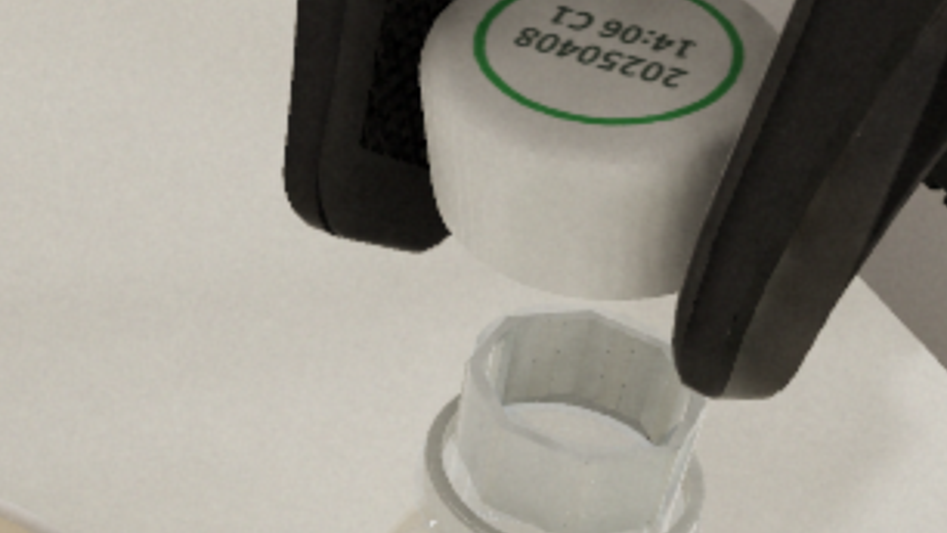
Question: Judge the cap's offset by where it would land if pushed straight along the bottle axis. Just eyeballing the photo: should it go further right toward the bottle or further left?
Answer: It should go further right.

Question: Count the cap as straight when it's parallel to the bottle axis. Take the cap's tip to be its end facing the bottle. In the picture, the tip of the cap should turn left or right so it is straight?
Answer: left

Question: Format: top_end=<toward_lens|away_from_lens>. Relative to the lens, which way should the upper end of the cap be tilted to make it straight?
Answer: top_end=away_from_lens

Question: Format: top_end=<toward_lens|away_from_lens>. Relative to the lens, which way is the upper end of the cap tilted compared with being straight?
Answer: top_end=toward_lens

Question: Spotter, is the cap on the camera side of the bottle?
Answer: Yes

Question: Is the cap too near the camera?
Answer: Yes
